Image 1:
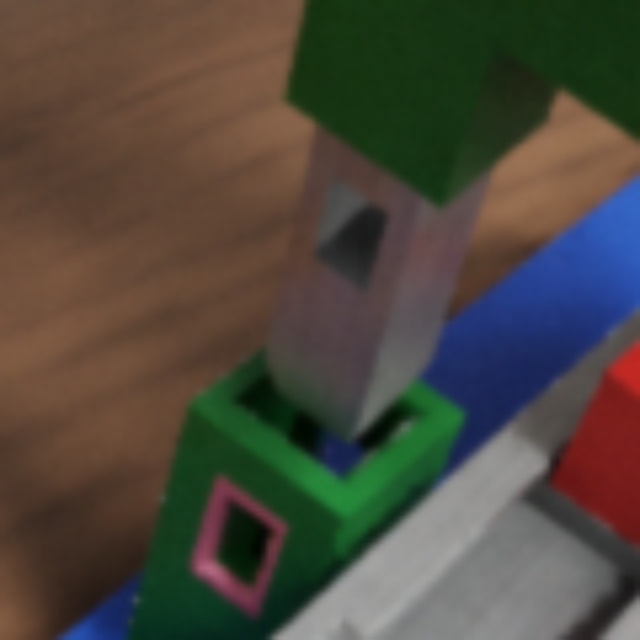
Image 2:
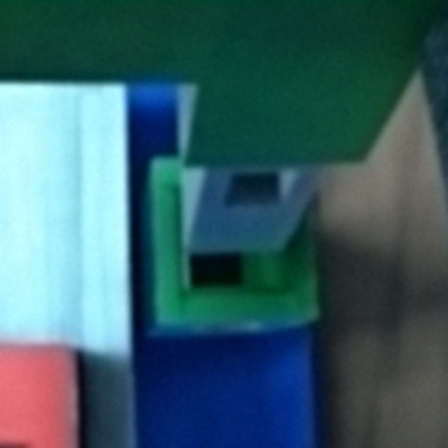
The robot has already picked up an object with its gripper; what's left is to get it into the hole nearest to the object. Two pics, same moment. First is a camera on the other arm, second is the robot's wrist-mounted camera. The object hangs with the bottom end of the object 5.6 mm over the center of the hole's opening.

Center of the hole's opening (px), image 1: [330, 406]
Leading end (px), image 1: [340, 391]
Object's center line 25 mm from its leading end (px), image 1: [377, 250]
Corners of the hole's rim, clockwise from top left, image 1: [237, 400], [318, 339], [421, 413], [344, 479]
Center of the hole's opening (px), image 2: [234, 239]
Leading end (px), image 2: [227, 217]
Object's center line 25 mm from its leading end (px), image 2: [246, 158]
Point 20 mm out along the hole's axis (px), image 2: [252, 221]
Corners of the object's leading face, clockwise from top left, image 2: [186, 181], [263, 180], [269, 253], [189, 255]
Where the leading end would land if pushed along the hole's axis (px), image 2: [223, 222]
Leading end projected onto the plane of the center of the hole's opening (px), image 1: [328, 424]
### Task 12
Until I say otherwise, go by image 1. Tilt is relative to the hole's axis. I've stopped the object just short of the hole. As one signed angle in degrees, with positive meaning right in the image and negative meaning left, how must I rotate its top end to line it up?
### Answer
3°
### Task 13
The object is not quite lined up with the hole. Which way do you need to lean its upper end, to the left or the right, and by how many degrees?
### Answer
To the right, 3°
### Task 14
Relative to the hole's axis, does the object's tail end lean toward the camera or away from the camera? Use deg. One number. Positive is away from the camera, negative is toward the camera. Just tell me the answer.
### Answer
-9
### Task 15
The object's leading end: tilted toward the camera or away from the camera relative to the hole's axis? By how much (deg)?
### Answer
9° away
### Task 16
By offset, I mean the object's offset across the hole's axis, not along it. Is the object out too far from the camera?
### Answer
No
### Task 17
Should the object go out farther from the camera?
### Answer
Yes
